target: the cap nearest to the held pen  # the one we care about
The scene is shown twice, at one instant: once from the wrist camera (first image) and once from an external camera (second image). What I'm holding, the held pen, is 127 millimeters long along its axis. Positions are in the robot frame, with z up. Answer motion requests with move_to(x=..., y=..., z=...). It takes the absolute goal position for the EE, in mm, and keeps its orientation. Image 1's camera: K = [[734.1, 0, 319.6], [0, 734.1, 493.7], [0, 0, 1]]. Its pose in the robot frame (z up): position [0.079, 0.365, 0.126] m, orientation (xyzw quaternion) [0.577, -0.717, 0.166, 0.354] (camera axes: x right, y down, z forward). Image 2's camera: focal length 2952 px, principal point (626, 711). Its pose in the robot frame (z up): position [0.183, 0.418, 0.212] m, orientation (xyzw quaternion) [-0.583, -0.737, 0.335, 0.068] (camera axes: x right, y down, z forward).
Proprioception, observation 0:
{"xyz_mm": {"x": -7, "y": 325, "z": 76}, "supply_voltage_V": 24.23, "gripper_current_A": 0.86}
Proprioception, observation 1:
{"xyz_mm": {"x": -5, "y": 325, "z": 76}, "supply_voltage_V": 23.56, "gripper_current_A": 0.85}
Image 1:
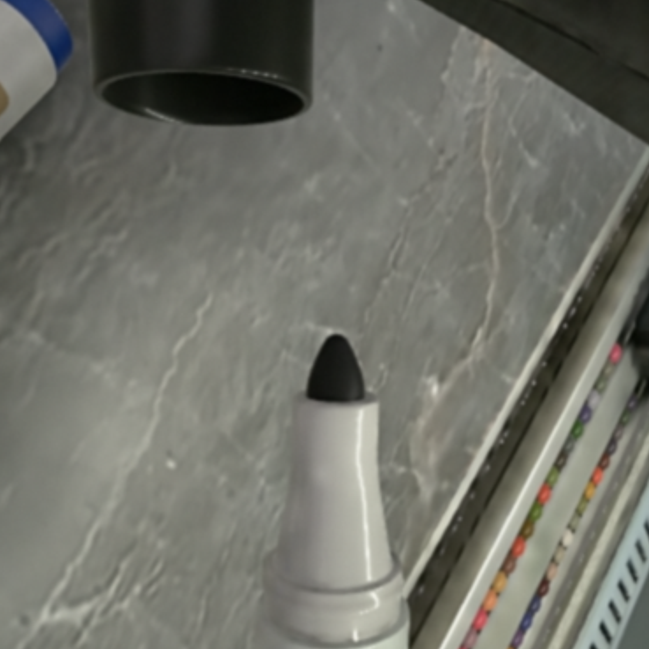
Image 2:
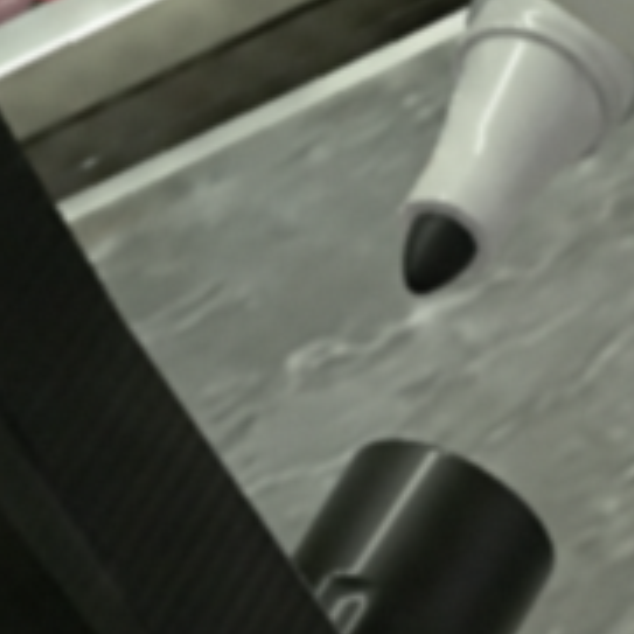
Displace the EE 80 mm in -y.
move_to(x=-5, y=245, z=76)
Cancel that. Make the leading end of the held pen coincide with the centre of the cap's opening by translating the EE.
move_to(x=11, y=333, z=74)
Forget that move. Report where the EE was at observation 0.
{"x": -7, "y": 325, "z": 76}
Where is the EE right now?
{"x": -5, "y": 325, "z": 76}
